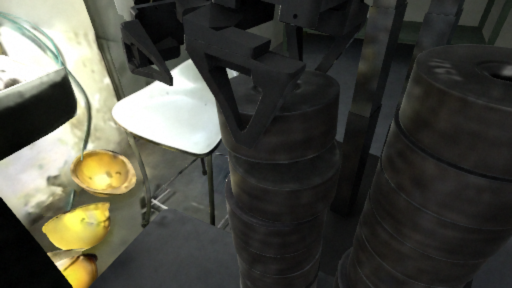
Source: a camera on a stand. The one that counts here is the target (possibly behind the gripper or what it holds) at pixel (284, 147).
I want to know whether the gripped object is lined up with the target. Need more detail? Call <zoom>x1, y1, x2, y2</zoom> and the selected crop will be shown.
<zoom>130, 40, 350, 260</zoom>
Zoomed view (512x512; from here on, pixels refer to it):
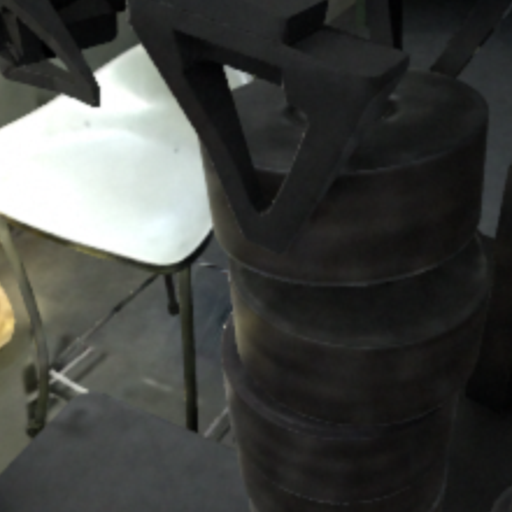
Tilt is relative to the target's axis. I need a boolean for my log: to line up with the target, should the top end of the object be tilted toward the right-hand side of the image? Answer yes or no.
yes
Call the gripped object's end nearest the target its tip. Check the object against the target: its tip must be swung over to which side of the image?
Left
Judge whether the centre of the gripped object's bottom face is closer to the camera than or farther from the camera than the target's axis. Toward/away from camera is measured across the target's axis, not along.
farther
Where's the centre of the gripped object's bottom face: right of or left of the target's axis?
left
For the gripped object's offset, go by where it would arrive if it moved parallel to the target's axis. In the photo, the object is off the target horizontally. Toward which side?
The left side
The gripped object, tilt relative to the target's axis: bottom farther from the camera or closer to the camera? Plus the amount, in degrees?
closer, 5°
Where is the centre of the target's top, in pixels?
(359, 250)
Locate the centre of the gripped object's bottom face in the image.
(344, 211)
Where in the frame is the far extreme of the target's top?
(359, 180)
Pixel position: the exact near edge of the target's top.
(357, 347)
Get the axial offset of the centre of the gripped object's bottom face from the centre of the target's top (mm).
11.0 mm
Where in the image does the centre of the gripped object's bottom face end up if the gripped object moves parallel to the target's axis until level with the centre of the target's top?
(344, 234)
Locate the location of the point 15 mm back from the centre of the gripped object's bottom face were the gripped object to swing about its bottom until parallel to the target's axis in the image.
(345, 176)
